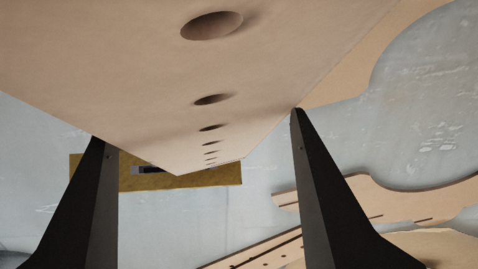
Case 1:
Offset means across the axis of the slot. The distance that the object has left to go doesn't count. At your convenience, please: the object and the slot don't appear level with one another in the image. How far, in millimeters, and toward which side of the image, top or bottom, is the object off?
Toward the top, 1 mm

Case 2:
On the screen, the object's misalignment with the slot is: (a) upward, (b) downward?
(a) upward

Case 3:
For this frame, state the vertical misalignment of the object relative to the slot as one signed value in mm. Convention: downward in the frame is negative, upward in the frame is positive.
+1 mm

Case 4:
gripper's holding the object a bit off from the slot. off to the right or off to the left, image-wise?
to the right

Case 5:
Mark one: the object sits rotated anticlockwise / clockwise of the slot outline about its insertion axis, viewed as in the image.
anticlockwise

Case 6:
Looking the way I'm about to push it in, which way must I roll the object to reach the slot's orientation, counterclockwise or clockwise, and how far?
Clockwise, 11°.

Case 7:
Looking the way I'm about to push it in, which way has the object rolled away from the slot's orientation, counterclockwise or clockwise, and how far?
Counterclockwise, 11°.

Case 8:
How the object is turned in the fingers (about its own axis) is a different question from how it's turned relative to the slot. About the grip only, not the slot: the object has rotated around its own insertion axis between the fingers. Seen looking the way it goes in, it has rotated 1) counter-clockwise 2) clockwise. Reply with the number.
1

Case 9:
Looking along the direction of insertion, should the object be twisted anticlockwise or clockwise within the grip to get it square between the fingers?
clockwise
